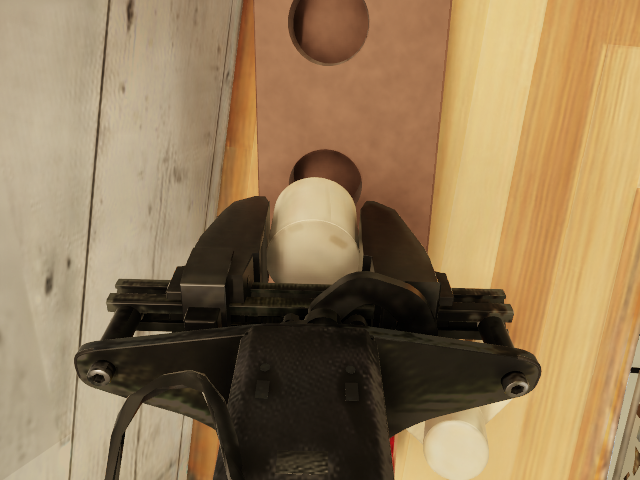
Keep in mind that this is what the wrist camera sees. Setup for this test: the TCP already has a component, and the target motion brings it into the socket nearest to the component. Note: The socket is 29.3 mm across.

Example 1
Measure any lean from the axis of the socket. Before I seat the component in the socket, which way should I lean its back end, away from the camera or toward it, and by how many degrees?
Toward the camera, by 9 degrees.
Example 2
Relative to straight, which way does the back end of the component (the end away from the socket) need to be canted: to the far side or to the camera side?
Camera side
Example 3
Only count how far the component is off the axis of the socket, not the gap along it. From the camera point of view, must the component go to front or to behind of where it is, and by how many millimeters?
To front, 2 mm
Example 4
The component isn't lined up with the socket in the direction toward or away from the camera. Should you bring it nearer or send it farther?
Nearer
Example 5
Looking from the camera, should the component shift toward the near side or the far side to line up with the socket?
Near side
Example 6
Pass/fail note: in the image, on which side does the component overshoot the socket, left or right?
Left
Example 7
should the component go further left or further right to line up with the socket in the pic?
further right
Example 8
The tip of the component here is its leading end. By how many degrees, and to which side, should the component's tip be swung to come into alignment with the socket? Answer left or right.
4 degrees, right
